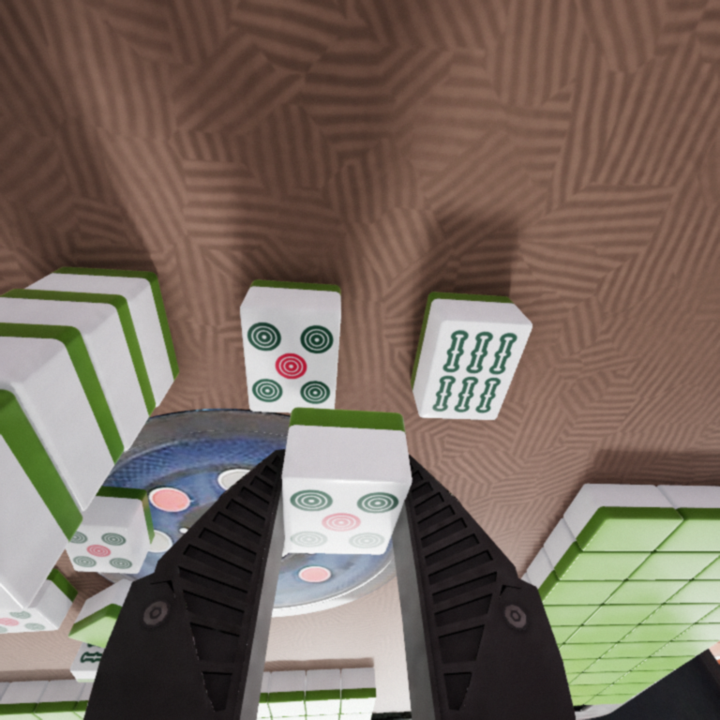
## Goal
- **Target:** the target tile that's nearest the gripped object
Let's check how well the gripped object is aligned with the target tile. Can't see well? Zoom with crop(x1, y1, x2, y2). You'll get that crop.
crop(170, 180, 540, 550)
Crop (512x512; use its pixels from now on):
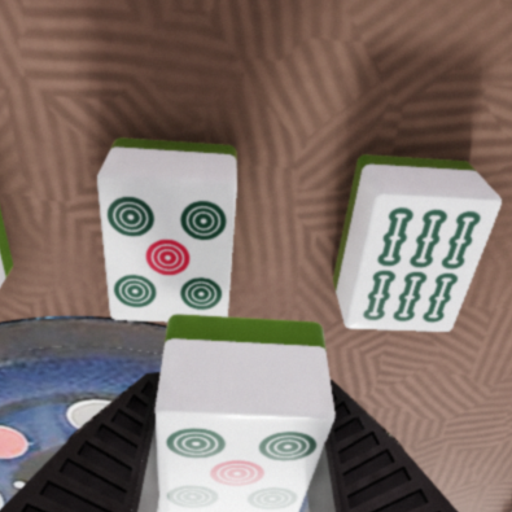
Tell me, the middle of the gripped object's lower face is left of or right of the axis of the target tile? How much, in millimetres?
right, 21 mm
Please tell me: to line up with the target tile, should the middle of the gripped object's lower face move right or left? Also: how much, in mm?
left, 21 mm
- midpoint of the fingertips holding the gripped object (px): [237, 412]
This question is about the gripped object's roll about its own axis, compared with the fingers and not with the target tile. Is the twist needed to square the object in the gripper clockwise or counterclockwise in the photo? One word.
counterclockwise
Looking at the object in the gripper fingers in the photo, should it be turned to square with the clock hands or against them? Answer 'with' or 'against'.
against
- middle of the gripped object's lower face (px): [238, 378]
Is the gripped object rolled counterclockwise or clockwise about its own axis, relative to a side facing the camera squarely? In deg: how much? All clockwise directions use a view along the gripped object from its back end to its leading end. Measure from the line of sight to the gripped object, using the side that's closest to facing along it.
clockwise, 4°
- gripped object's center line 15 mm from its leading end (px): [237, 431]
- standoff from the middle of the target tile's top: 26 mm
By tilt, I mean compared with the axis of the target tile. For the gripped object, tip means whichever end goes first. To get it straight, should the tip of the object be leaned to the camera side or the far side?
Lean it 7° to the far side.
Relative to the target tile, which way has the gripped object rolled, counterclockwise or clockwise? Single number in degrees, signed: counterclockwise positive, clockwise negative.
-1
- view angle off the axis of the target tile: 36°
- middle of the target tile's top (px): [168, 258]
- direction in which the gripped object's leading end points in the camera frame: [-0.03, -0.66, 0.76]
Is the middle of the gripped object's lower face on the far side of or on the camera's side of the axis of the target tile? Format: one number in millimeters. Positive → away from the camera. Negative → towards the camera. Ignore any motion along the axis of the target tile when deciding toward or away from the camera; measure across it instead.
18
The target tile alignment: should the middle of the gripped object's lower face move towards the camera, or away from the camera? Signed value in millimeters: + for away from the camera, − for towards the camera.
-18
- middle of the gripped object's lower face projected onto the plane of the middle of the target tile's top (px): [237, 311]
